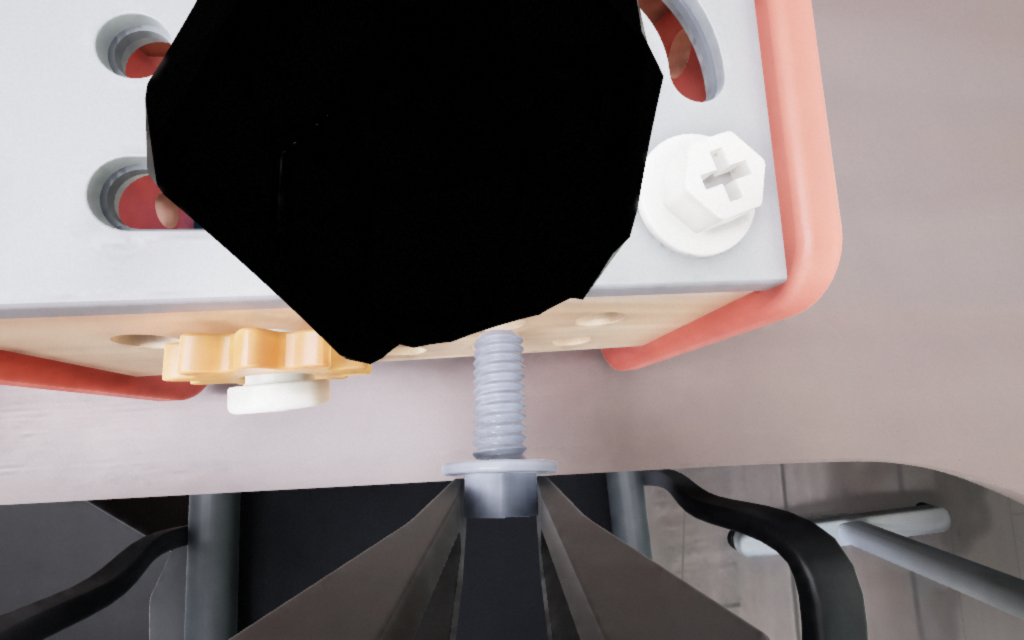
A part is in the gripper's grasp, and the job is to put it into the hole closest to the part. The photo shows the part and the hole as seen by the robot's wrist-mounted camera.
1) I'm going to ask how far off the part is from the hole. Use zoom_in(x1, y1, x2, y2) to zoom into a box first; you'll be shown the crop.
zoom_in(340, 250, 640, 550)
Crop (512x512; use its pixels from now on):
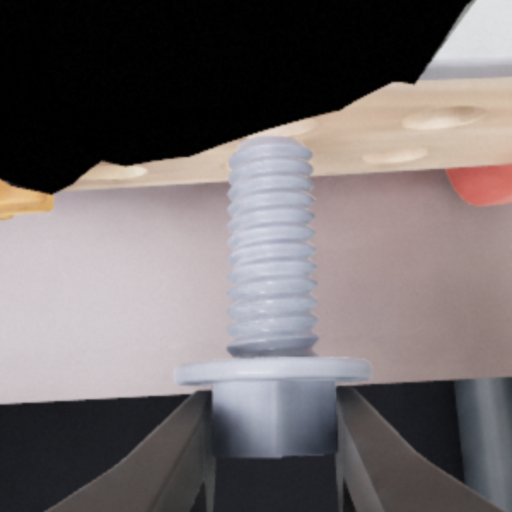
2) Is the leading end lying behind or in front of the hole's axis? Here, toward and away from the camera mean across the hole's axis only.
In front
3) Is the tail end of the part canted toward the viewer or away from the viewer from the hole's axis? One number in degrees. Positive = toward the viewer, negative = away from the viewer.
7
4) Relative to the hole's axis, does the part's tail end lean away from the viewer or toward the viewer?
Toward
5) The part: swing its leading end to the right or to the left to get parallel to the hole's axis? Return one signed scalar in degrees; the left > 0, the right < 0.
4
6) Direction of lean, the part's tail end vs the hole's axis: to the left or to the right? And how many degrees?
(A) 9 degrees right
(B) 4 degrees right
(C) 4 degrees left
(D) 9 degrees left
C
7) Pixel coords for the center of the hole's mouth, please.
(272, 127)
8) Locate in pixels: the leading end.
(273, 147)
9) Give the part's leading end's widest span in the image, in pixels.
76
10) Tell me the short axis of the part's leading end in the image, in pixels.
26
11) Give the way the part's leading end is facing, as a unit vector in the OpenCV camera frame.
[-0.03, -0.92, 0.38]
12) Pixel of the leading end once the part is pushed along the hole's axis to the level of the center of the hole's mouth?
(270, 122)
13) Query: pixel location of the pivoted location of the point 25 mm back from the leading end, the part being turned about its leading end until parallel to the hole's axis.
(284, 283)
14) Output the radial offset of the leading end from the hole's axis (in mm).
3.9
